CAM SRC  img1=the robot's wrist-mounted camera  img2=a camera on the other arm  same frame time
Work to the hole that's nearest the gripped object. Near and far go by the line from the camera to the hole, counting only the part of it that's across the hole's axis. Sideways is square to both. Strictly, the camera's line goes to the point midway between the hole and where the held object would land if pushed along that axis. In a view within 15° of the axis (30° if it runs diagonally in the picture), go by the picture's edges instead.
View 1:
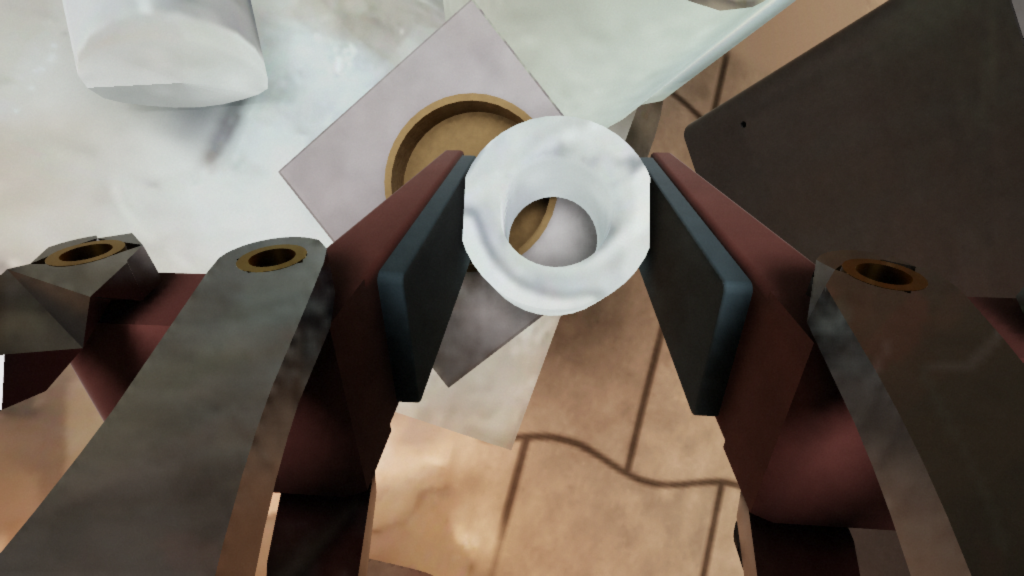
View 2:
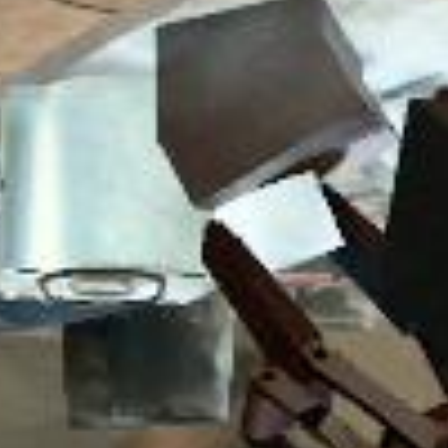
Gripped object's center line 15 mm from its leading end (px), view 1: [554, 225]
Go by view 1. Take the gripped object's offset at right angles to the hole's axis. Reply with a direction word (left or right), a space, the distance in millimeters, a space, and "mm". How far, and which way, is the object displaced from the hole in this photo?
right 21.6 mm
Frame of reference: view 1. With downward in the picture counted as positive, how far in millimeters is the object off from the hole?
+14.5 mm
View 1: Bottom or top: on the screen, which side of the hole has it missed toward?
bottom
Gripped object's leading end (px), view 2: [262, 192]
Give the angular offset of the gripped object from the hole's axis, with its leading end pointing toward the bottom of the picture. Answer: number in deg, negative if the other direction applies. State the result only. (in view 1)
11
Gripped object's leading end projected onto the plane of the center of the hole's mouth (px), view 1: [552, 240]
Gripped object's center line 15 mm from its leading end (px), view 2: [278, 231]
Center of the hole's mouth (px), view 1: [469, 184]
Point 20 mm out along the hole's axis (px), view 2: [320, 226]
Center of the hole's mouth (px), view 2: [293, 180]
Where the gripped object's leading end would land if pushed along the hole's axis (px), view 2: [256, 183]
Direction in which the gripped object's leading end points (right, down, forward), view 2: [-0.34, -0.92, 0.19]
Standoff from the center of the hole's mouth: 4.2 mm
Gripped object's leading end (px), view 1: [552, 239]
